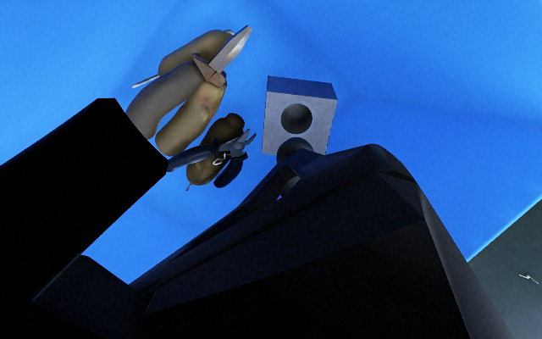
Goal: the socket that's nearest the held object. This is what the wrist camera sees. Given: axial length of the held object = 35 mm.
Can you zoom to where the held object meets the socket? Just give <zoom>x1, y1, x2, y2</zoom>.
<zoom>230, 80, 360, 210</zoom>
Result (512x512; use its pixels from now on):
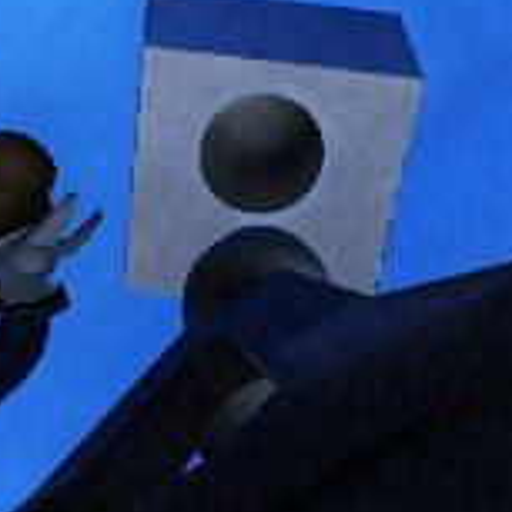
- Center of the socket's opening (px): (260, 155)
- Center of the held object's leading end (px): (261, 274)
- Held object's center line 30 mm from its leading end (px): (250, 396)
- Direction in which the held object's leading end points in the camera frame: [0.12, -0.50, 0.86]
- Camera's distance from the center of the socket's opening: 18.0 cm
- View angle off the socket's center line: 20 degrees
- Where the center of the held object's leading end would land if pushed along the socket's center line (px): (268, 152)
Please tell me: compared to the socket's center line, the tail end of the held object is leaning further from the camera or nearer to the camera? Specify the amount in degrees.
Nearer, 1 degree
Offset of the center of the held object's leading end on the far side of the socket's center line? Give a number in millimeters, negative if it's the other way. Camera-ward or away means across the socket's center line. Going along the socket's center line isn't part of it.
-1
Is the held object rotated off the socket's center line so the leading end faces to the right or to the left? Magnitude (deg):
Right, 1 degree
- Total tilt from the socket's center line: 1 degree
